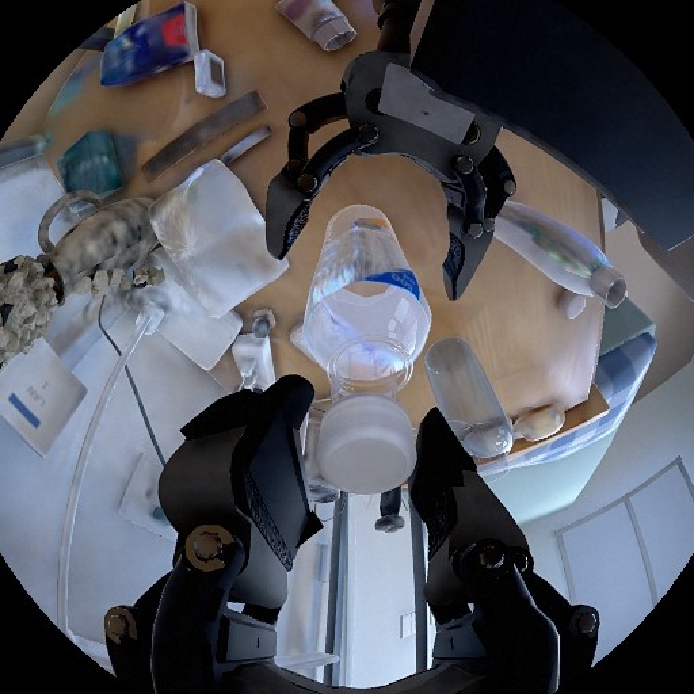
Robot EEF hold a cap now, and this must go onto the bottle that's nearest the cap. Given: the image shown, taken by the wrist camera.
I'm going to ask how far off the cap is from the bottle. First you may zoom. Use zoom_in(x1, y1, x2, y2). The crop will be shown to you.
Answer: zoom_in(270, 340, 450, 520)
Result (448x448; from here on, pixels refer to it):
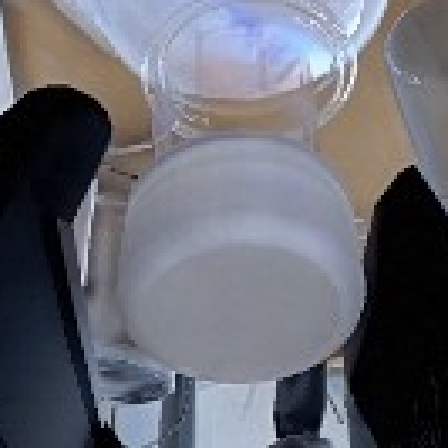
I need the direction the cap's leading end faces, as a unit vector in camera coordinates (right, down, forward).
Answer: [0.04, -0.40, 0.91]
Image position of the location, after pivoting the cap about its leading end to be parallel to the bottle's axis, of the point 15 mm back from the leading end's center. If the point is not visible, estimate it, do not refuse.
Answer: (241, 320)
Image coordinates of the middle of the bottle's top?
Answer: (236, 152)
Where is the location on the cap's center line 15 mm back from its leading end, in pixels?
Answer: (240, 303)
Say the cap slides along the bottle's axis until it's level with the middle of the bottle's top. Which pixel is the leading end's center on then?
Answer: (236, 163)
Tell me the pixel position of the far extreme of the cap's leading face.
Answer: (241, 296)
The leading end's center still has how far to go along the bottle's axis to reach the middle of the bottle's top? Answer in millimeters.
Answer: 9.9 mm
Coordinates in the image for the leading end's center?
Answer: (238, 220)
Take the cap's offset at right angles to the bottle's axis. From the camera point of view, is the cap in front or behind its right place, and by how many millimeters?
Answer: Behind, 2.5 mm
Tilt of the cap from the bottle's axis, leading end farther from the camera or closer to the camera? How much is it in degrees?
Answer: Farther, 15°
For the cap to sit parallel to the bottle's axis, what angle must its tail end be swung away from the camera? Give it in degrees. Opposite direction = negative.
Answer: 15
